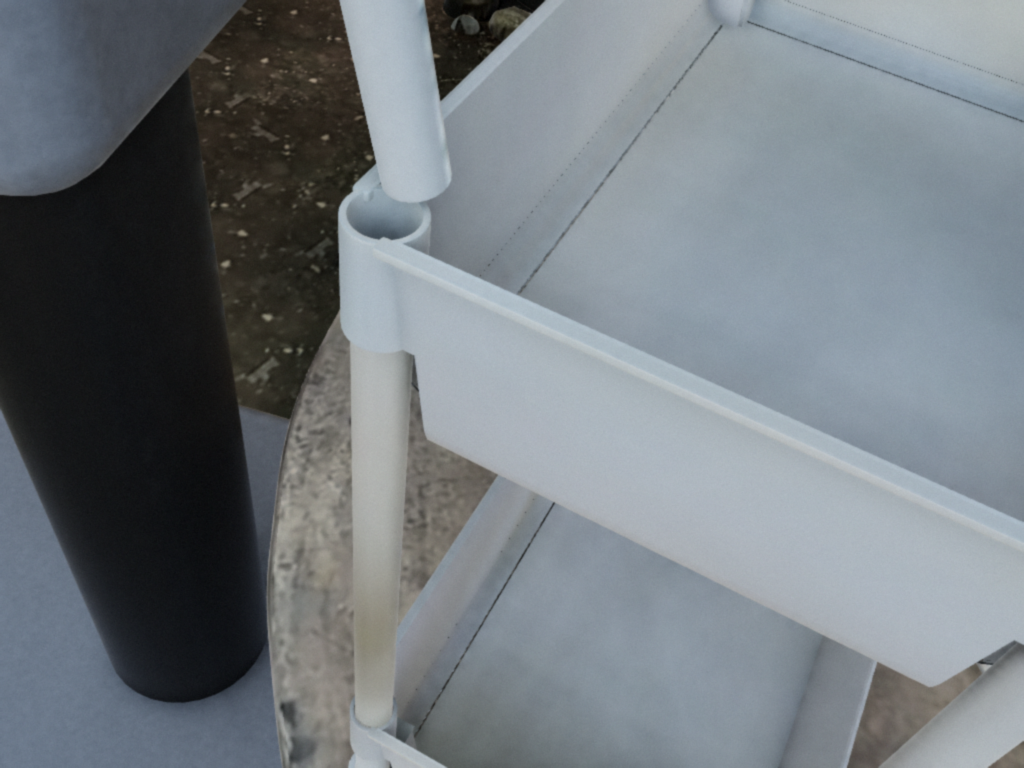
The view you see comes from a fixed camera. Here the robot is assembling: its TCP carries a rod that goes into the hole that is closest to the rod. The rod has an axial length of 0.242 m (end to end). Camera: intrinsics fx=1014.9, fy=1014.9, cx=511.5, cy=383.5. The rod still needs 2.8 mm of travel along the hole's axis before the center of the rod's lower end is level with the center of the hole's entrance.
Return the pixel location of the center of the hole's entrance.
(385, 213)
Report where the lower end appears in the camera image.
(416, 180)
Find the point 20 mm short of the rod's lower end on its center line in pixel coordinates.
(400, 95)
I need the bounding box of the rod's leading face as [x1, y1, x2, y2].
[381, 157, 451, 203]
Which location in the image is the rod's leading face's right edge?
(452, 176)
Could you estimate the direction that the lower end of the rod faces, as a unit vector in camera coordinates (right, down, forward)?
[0.08, 0.63, 0.77]
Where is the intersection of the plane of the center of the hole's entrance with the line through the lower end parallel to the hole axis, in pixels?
(416, 191)
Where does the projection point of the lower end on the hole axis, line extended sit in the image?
(385, 202)
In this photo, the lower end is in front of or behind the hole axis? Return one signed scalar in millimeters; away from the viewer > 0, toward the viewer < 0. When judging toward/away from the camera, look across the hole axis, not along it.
7.4
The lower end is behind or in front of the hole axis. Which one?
Behind
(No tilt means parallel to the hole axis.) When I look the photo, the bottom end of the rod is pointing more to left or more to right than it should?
right
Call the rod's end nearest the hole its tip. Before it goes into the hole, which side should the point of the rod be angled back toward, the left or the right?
It should be angled back toward the left.
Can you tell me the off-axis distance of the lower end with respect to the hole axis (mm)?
9.6
